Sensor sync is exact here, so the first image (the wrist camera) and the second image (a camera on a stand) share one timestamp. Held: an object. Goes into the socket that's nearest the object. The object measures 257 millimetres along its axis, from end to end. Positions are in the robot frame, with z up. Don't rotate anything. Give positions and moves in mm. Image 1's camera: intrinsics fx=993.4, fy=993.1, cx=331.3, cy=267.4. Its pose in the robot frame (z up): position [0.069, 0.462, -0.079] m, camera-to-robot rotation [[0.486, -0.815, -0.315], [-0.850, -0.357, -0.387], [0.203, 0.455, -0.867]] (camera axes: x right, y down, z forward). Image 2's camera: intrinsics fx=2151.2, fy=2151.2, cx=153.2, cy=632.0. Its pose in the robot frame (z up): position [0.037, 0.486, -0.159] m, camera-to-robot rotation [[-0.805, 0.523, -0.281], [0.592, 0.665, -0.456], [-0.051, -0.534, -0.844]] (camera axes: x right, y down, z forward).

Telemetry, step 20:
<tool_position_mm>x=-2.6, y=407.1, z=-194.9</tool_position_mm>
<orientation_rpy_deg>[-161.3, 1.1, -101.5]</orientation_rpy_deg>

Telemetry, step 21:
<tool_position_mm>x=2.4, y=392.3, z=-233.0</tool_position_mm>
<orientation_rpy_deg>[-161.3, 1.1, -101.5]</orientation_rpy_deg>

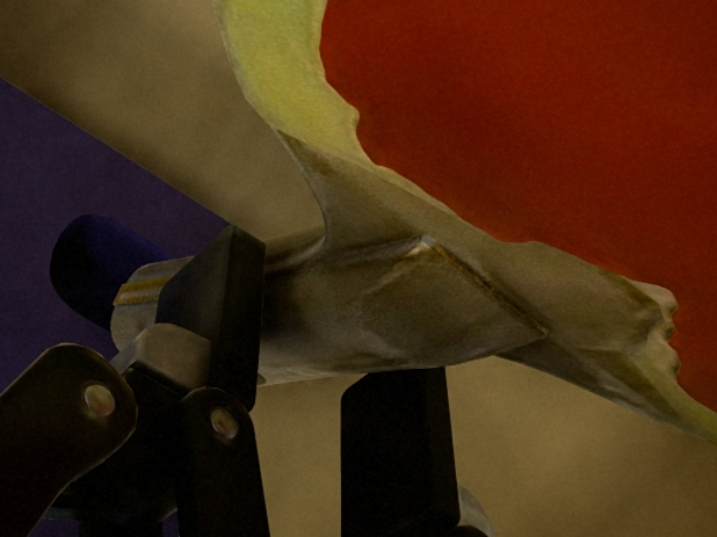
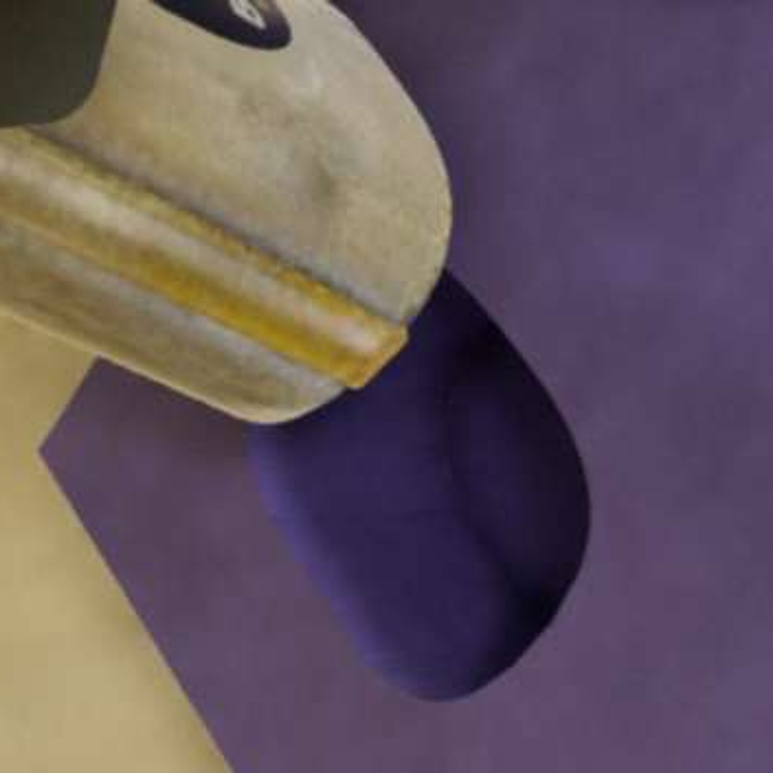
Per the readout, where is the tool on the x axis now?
2.4

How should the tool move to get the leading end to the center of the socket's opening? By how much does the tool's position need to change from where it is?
x=-4.2, y=10.6, z=-24.6

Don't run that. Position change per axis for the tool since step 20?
x=5.0, y=-14.8, z=-38.1

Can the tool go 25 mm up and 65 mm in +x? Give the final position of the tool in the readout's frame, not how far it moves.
x=67.4, y=392.3, z=-208.0
